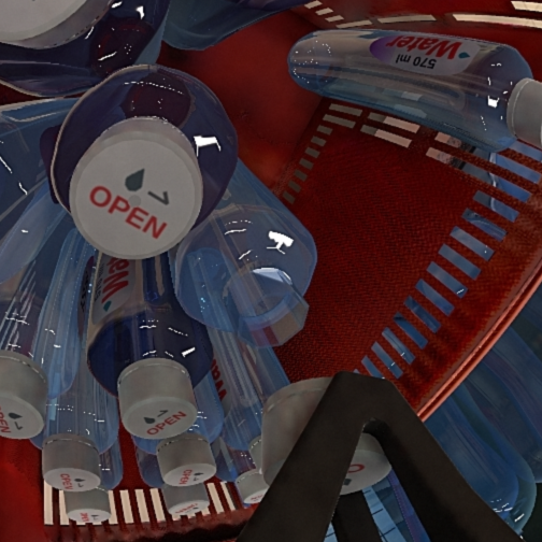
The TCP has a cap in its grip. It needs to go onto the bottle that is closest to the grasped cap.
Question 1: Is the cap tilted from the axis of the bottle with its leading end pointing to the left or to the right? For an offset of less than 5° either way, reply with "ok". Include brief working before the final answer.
Leading end at [321, 413]
10 mm back along its center line: [325, 445]
If it were straight, that would be at [339, 443]
The difference has a component of 13.2 px to the left
At about 3.92 px/mm, that's 13.2 / 3.92 = 3.4 mm
Its back end leans asin(3.4 / 10) = 20° that way, so its leading end points to the right
Answer: Right
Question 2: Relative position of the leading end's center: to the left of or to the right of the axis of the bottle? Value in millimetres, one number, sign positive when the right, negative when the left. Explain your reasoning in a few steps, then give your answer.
Leading end at [321, 413], bottle at [273, 321]
Gap along the axis ≈ 37.4 mm
Pushed straight on, it lands at [272, 323]
Its miss has a component of 1.8 px to the left
Scale that way ≈ 2.95 px/mm
Offset = 1.8 / 2.95 = 0.6 mm
Answer: -0.6
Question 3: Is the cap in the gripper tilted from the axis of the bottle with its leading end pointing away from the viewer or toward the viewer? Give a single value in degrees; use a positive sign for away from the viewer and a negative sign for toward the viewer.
11
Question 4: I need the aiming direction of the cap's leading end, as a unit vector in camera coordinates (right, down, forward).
[-0.07, -0.61, 0.79]
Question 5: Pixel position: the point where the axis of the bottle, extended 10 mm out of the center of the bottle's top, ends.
[284, 342]
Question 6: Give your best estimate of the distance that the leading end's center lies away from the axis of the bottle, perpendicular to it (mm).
0.7 mm
